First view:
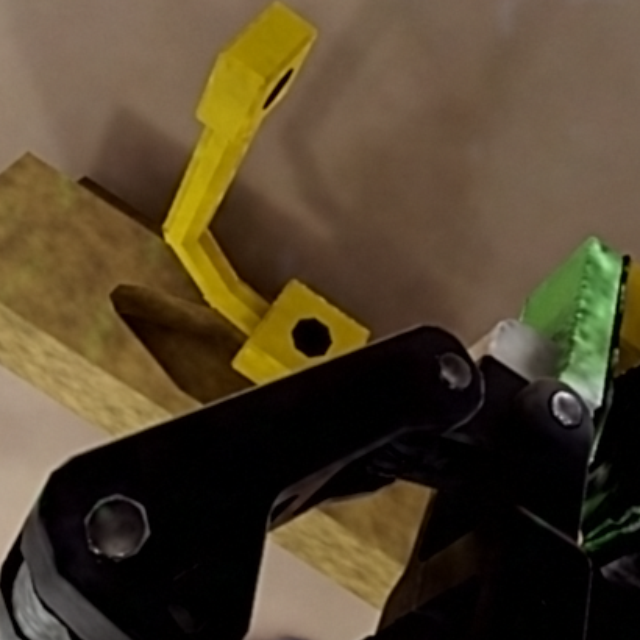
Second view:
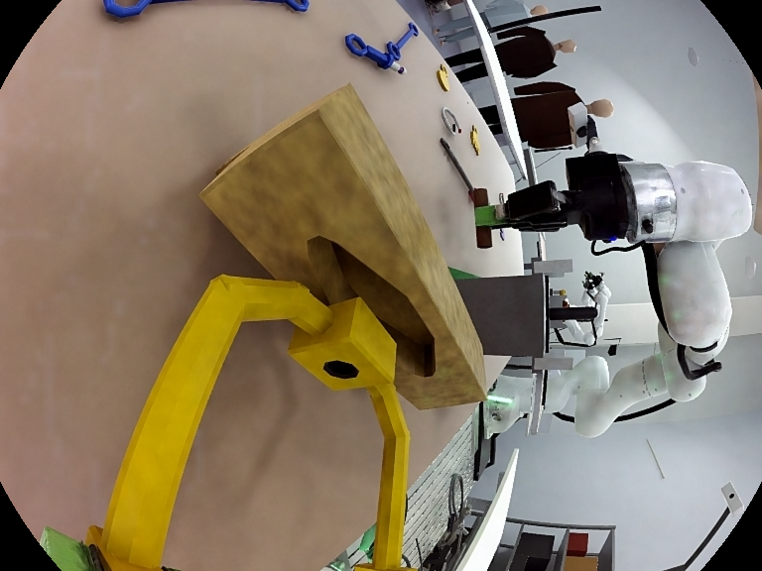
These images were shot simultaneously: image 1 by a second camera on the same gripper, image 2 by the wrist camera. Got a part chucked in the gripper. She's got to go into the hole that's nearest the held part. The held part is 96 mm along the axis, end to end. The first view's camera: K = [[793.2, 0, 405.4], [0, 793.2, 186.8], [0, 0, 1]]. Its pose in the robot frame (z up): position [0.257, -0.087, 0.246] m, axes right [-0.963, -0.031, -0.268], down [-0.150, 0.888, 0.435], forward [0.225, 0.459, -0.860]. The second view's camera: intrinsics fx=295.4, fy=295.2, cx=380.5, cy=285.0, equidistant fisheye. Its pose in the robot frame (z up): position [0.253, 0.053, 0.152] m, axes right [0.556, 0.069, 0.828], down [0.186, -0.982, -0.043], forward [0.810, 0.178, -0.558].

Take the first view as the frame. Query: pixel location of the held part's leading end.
(292, 359)
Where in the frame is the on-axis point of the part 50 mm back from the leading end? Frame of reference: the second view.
(320, 481)
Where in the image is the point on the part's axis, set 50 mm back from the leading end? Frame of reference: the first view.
(362, 281)
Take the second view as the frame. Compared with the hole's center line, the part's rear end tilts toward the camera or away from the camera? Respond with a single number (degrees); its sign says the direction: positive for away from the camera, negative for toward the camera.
-4
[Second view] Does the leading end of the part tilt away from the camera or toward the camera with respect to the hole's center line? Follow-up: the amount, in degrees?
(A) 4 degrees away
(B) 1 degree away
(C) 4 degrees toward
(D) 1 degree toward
A
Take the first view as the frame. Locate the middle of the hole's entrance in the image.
(246, 376)
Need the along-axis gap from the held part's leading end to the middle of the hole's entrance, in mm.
3 mm
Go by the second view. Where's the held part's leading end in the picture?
(348, 328)
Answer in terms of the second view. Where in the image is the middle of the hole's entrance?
(386, 327)
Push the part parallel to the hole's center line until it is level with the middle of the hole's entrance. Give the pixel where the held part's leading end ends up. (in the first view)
(288, 364)
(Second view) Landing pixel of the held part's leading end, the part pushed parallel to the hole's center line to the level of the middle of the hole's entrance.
(350, 320)
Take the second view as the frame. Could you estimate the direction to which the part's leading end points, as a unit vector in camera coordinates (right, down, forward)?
[0.09, -0.69, 0.72]
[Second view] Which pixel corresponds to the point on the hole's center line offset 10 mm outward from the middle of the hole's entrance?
(384, 352)
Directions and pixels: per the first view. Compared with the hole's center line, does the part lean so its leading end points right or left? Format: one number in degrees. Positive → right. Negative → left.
-2
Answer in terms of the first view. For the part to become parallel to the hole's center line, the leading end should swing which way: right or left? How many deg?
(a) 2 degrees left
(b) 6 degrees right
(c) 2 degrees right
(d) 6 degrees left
c
